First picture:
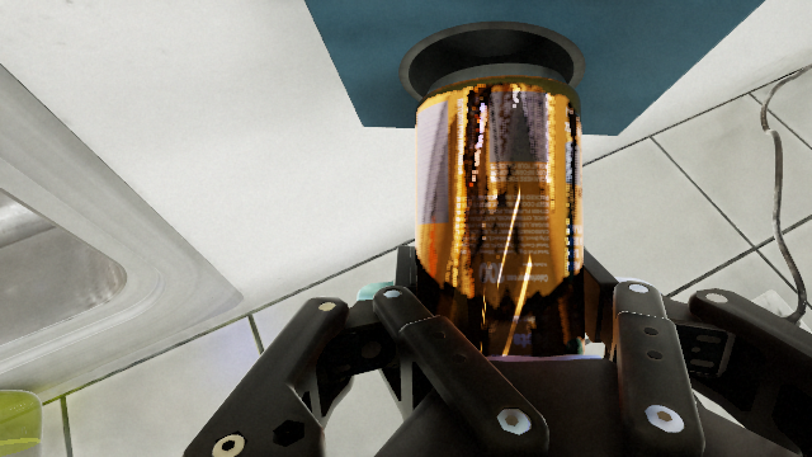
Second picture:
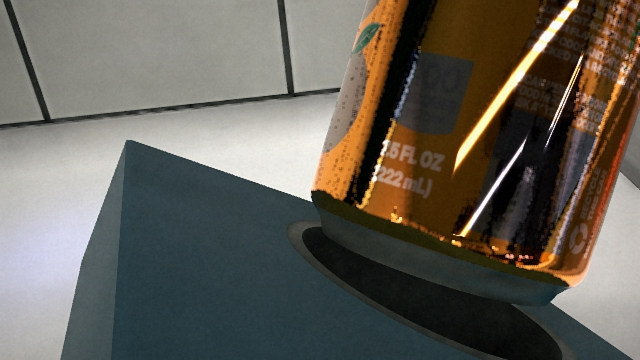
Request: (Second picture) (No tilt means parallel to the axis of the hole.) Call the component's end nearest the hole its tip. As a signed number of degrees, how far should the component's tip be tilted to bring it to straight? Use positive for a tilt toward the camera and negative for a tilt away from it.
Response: -4°

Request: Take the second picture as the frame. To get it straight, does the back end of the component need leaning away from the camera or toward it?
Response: Toward the camera

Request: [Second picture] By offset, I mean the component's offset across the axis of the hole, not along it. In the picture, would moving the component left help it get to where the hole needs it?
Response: No

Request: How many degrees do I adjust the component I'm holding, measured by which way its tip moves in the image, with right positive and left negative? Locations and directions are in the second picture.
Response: -7°

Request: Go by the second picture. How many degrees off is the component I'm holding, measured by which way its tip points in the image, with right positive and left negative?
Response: 7°

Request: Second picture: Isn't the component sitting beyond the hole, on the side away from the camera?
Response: No

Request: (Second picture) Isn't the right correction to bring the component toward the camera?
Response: No
